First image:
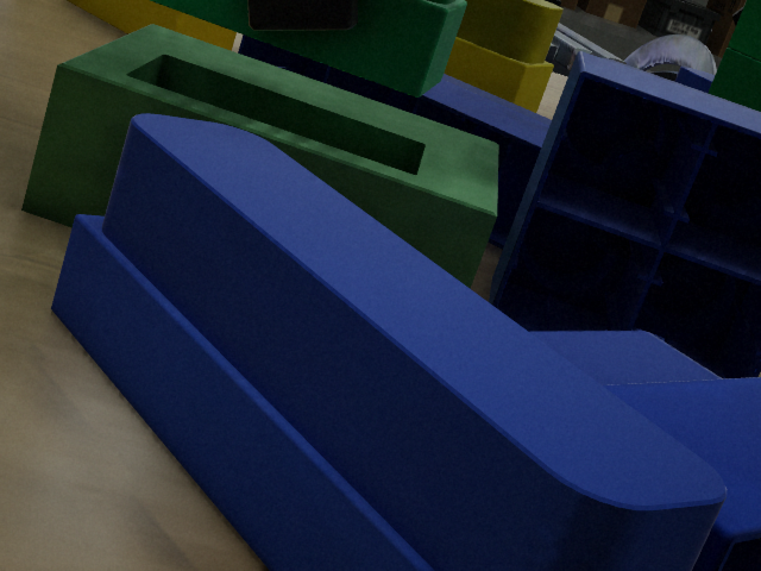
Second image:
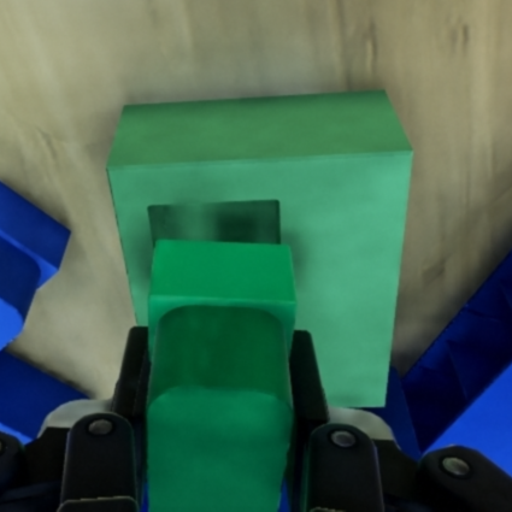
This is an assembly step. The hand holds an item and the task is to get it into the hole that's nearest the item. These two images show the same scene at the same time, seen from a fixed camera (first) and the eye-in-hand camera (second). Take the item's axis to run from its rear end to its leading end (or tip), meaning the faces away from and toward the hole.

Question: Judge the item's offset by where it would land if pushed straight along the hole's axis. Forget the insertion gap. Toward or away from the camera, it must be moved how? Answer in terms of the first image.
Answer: Away from the camera
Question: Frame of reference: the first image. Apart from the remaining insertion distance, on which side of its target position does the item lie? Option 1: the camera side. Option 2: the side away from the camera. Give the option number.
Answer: 1
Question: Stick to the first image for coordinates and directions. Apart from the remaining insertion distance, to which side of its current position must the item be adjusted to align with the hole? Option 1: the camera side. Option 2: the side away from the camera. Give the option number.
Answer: 2
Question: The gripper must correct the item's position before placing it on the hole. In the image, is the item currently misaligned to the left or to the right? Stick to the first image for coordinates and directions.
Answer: To the left
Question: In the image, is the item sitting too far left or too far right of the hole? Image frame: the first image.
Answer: Left
